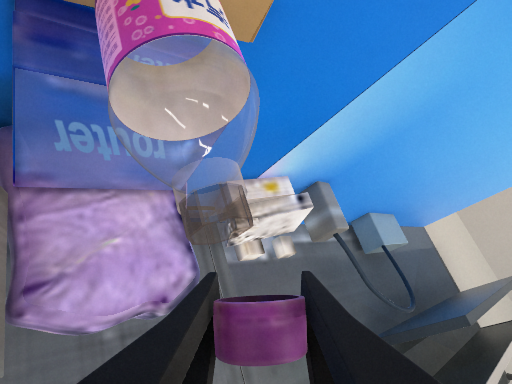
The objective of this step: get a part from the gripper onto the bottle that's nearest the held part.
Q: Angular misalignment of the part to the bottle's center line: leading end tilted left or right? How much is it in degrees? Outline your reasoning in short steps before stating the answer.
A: Leading end at [259, 298]
10 mm back along its center line: [260, 330]
If it were straight, that would be at [268, 329]
The difference has a component of 8.1 px left
At about 3.15 px/mm, that's 8.1 / 3.15 = 2.6 mm
Its tail end leans asin(2.6 / 10) = 15° that way, so its leading end points right
=> right, 15°

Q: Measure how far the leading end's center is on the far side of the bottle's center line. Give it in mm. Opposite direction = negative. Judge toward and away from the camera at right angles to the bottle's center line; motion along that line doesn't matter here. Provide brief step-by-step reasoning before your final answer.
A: Leading end at [259, 298], bottle at [221, 231]
Gap along the axis ≈ 24.8 mm
Pushed straight on, it lands at [238, 229]
Its miss has a component of 2.7 px away from the camera
Scale that way ≈ 0.91 px/mm
Offset = 2.7 / 0.91 = 3.0 mm
=> 3.0

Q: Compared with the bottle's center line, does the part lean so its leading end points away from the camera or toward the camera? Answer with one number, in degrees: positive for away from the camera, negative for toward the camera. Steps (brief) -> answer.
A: If it were straight, the part would be seen about 84° from end-on
It's seen about 94° from end-on
Its tail end leans 94 - 84 = 10° away from the camera, so its leading end points toward the camera
=> -10

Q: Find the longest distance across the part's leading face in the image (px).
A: 92 px

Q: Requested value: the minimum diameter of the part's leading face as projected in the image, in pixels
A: 7 px

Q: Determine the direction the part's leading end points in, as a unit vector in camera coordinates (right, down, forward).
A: [-0.04, -0.97, 0.24]

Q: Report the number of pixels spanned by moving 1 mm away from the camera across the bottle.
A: 0.9
